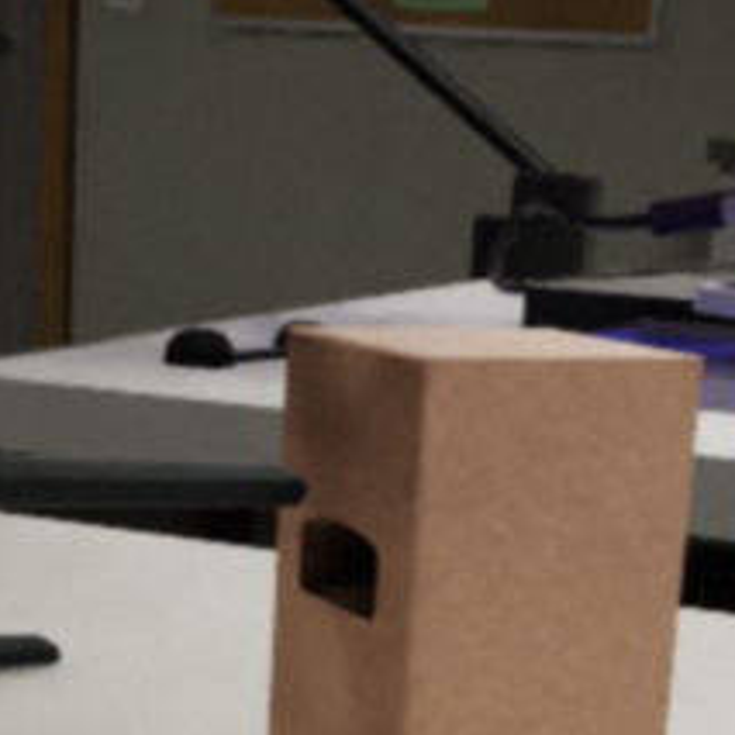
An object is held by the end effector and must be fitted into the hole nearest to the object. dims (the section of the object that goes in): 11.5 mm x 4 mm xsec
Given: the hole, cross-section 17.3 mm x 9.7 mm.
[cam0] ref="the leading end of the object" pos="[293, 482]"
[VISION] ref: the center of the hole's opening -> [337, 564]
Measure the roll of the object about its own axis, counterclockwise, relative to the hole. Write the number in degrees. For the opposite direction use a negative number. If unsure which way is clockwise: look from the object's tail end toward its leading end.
-1
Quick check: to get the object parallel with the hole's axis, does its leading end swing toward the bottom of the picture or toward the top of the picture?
Up
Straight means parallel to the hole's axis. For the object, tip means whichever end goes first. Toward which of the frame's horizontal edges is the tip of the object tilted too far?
Toward the bottom edge
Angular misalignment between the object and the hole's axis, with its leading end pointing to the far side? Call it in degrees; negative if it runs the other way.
-3
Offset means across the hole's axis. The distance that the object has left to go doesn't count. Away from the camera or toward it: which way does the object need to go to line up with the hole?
toward
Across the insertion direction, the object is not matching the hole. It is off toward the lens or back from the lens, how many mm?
Back from the lens, 1.3 mm.
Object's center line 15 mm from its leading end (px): [168, 480]
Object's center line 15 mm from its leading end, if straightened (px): [172, 488]
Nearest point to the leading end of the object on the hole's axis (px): [304, 566]
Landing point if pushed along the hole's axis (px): [326, 481]
